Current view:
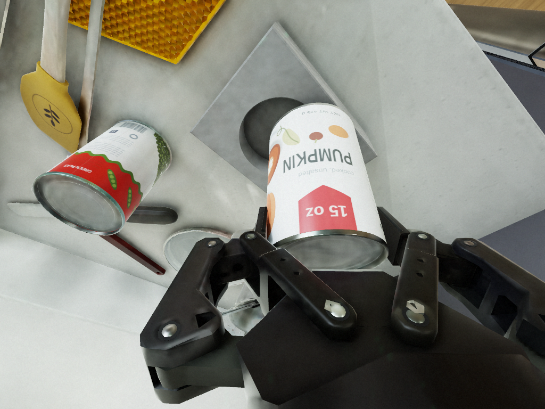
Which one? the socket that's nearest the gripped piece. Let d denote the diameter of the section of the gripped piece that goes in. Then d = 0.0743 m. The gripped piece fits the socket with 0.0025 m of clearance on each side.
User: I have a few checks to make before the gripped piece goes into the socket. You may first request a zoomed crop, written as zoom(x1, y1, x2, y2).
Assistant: zoom(180, 50, 440, 310)
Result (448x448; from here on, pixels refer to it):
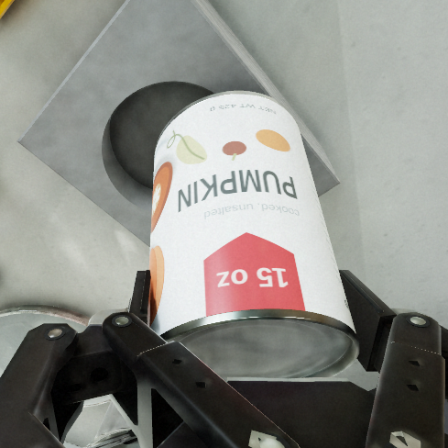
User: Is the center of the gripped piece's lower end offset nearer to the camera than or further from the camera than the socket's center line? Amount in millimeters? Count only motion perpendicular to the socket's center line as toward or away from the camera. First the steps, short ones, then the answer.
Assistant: Leading end at [225, 155], socket at [172, 156]
Gap along the axis ≈ 10.9 mm
Pushed straight in, it lands at [224, 146]
Its miss has a component of 9.0 px nearer to the camera
Scale that way ≈ 1.72 px/mm
Offset = 9.0 / 1.72 = 5.2 mm
Answer: nearer, 5.2 mm
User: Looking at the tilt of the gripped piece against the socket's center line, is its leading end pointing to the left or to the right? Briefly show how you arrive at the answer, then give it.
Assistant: Leading end at [225, 155]
50 mm back along its center line: [234, 230]
If it were straight, that would be at [231, 210]
The difference has a component of 4.9 px to the right
At about 2.33 px/mm, that's 4.9 / 2.33 = 2.1 mm
Its back end leans asin(2.1 / 50) = 2° that way, so its leading end points to the left
Answer: left
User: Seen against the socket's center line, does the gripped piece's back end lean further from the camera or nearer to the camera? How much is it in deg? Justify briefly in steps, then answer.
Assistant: If it were straight, the gripped piece would be seen about 27° from end-on
It's seen about 40° from end-on
Its back end leans 40 - 27 = 13° further from the camera, so its leading end points nearer to the camera
Answer: further, 13°
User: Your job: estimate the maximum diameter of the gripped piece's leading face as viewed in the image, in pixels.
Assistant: 148 px
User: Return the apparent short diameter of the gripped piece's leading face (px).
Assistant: 113 px
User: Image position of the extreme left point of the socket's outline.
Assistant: [101, 157]
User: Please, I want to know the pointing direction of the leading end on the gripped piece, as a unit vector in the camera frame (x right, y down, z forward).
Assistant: [0.02, -0.82, 0.57]
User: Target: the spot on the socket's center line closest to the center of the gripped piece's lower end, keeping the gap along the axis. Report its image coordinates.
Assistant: [171, 165]
